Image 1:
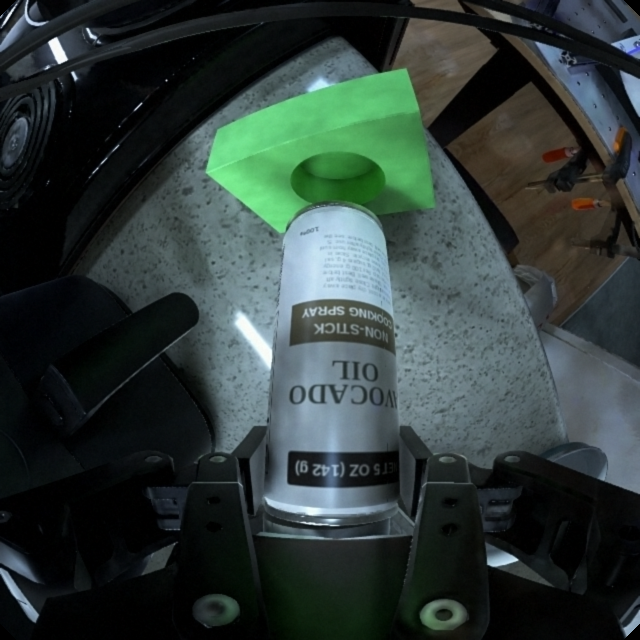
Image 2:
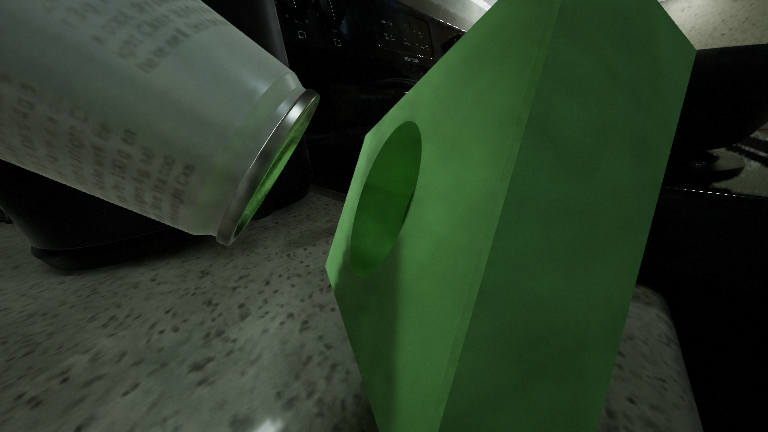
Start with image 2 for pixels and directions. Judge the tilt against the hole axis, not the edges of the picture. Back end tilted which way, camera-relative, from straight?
Toward the camera.
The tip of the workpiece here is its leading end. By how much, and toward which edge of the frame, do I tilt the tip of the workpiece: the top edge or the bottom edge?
12.7° toward the top edge
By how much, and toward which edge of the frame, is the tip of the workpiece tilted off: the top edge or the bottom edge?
12.7° toward the bottom edge
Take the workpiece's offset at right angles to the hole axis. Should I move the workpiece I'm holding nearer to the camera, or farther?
I should move it nearer.
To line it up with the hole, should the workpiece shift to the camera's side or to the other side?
the camera's side
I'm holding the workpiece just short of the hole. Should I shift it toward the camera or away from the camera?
I should shift it toward the camera.
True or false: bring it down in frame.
False
